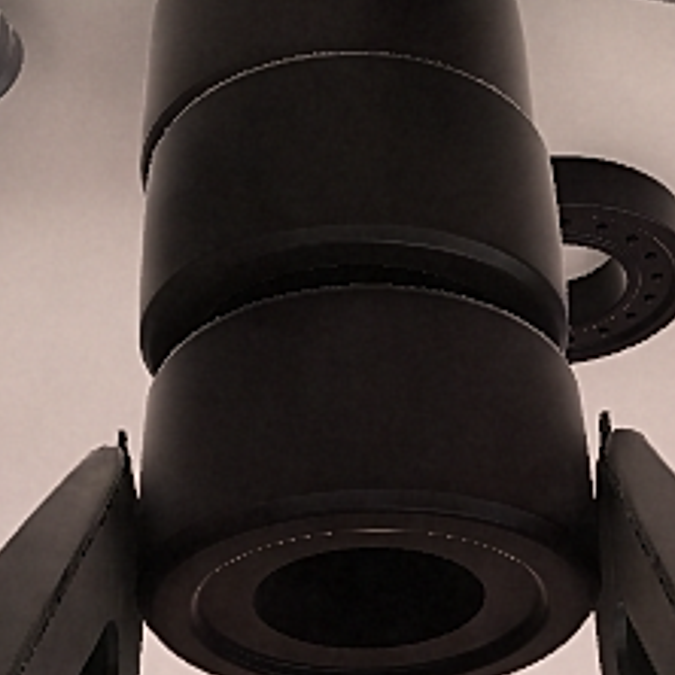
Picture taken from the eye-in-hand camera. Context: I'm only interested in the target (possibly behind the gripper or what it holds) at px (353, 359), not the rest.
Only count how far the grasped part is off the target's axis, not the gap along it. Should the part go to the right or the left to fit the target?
It should go to the left.
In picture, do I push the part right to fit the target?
No
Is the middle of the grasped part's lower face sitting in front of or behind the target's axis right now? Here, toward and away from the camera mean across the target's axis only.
behind
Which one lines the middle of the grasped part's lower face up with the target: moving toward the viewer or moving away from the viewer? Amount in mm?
toward, 3.7 mm
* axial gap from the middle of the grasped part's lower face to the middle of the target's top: 3.4 mm
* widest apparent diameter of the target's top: 421 px
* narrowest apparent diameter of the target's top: 221 px
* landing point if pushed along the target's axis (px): [362, 377]
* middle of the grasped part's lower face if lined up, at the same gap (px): [354, 388]
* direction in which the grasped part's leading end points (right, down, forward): [-0.02, -0.78, 0.62]
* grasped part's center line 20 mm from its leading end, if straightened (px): [368, 586]
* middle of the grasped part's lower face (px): [362, 406]
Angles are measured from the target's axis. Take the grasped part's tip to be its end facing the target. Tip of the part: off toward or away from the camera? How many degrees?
Away, 2°
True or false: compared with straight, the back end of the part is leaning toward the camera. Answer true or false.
true
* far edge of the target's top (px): [356, 460]
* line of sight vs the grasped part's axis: 58°
